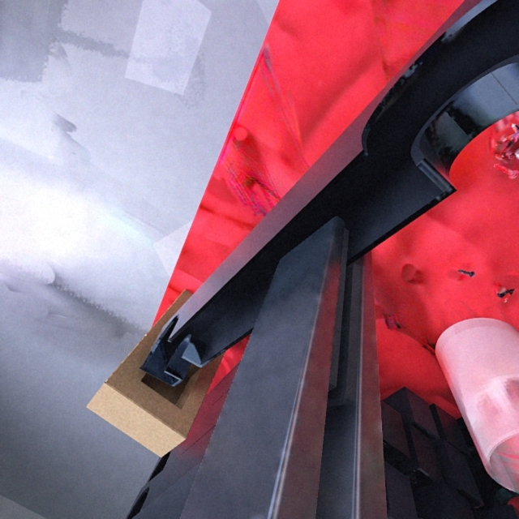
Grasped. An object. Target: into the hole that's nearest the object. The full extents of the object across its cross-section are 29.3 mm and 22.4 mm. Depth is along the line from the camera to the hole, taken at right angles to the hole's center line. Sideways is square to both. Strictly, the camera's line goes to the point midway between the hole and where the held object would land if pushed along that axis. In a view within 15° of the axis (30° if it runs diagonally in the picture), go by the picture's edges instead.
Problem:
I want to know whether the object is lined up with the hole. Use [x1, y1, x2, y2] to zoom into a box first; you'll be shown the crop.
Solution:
[50, 180, 330, 460]
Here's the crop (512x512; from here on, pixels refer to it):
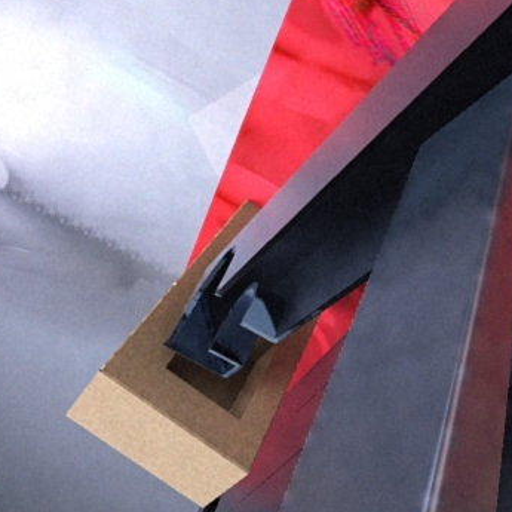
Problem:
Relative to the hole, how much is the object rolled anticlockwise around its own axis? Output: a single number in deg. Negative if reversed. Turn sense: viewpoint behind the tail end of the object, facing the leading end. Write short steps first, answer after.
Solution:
Across its leading end, its midline runs from x=186, y=303 to x=245, y=336
Matched to the hole, that would run from x=188, y=299 to x=242, y=340
So it's rolled about 8° anticlockwise
Answer: +8
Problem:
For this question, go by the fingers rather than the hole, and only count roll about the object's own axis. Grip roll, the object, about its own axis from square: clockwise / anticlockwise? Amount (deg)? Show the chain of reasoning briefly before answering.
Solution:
Across its leading end, its midline runs from x=186, y=303 to x=245, y=336
Square in the fingers, that would run from x=185, y=304 to x=245, y=336
So it's rolled about 1° clockwise
Answer: 1° clockwise
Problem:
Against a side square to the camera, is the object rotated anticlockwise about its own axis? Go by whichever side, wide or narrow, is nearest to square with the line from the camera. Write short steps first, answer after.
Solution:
Across its leading end, its midline runs from x=186, y=303 to x=245, y=336
Square to the camera, that would run from x=193, y=294 to x=238, y=346
So it's rolled about 21° anticlockwise
Answer: yes
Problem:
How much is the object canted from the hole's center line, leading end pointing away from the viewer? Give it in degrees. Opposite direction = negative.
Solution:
+9
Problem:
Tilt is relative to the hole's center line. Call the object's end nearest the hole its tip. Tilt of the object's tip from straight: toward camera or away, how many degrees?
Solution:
Away, 9°
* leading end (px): x=216, y=320
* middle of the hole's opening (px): x=230, y=349
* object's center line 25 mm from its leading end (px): x=248, y=291
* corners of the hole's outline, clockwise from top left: x=222, y=289, x=284, y=335, x=240, y=420, x=165, y=367
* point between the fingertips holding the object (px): x=497, y=134
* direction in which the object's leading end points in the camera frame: [-0.58, 0.55, 0.61]
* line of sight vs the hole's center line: 36°
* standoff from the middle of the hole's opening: 6.5 mm
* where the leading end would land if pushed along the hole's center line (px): x=207, y=330
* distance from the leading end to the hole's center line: 10.1 mm
